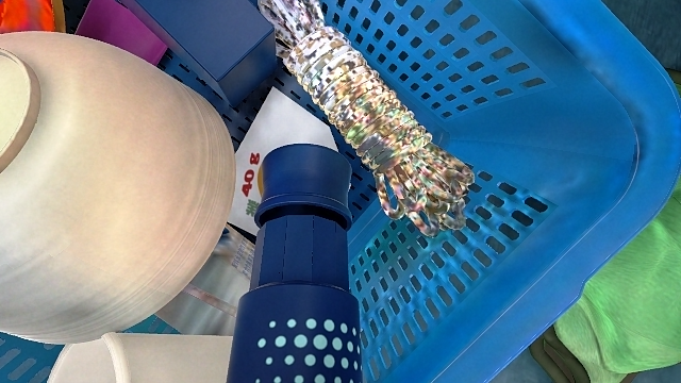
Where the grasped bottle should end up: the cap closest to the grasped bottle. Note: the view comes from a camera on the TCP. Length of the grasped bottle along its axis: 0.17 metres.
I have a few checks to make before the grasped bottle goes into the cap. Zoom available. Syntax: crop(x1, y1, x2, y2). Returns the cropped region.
crop(150, 113, 420, 383)
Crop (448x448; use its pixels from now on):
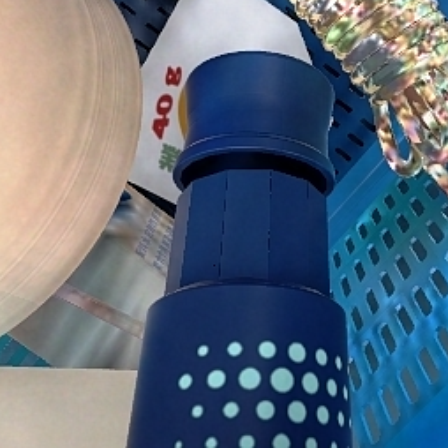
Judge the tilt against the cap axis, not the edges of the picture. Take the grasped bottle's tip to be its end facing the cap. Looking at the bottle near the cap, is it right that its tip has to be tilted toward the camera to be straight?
Yes
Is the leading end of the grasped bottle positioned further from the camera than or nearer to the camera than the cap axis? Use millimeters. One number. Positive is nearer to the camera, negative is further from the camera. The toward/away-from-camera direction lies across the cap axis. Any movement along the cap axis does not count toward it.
+5.2
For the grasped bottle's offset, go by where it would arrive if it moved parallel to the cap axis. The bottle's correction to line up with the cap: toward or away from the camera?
Away
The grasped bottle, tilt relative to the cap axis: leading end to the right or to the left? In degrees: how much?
Left, 1 deg
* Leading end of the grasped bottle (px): (253, 207)
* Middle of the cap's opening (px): (254, 184)
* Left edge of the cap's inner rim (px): (180, 180)
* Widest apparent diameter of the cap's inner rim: 147 px
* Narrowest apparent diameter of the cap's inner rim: 58 px
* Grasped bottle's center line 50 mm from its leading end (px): (243, 402)
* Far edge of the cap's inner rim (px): (253, 210)
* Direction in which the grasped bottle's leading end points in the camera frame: [-0.02, -0.81, 0.58]
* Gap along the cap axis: 9.1 mm
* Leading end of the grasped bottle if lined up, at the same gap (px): (252, 213)
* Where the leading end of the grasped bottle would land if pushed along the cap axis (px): (255, 177)
